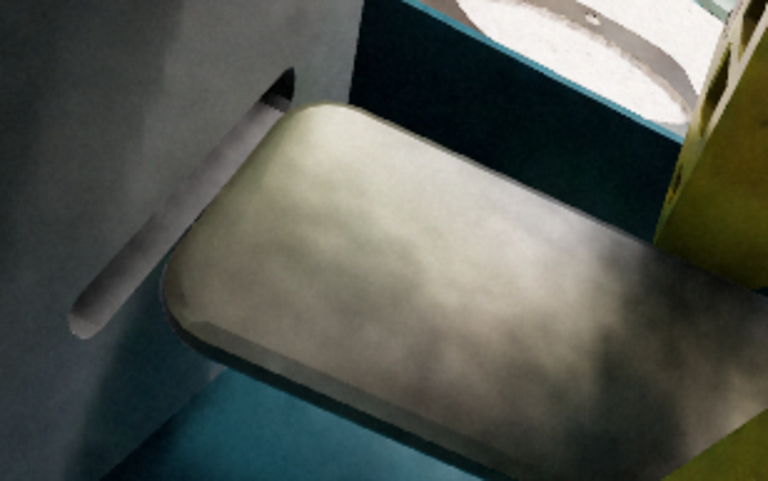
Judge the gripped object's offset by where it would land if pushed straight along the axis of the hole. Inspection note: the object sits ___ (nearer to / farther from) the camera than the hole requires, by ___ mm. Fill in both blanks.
Farther from, 4.5 mm
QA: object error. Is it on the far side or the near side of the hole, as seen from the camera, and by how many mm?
Far side, 4.5 mm
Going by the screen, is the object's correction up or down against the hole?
The correction is down on the screen.
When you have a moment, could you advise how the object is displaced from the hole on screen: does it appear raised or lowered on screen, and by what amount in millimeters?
Raised, 1.2 mm
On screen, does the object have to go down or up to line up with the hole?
Down
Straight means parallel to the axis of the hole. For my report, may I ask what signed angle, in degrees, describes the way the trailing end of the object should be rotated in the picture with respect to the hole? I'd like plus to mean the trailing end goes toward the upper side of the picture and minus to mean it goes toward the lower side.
-2°
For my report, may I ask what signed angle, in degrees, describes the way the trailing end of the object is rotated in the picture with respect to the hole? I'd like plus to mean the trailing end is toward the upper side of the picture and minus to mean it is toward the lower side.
+2°
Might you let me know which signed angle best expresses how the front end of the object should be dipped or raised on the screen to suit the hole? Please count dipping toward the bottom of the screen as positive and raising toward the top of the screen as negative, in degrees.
-2°
